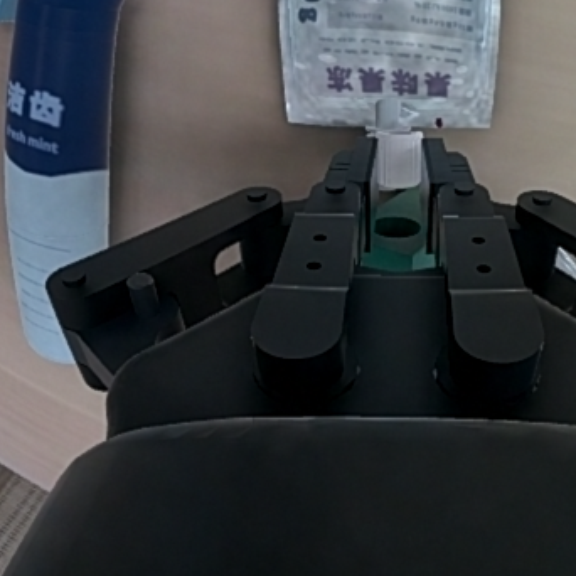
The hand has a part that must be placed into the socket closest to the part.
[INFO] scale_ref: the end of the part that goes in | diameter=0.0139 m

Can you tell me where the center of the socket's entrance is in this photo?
(395, 226)
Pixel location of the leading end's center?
(398, 184)
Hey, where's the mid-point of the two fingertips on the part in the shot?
(399, 173)
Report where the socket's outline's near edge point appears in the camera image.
(395, 238)
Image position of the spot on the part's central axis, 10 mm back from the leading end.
(399, 154)
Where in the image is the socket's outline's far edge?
(396, 216)
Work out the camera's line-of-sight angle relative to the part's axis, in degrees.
79°
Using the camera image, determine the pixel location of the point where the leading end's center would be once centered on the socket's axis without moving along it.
(397, 188)
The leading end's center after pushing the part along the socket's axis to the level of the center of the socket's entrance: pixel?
(397, 222)
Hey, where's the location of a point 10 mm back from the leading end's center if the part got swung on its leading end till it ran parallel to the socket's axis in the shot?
(399, 155)
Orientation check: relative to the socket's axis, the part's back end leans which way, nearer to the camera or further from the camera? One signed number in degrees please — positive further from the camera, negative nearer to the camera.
10
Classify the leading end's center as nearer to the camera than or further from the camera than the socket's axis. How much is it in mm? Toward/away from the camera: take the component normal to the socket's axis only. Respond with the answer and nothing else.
Further, 3.5 mm
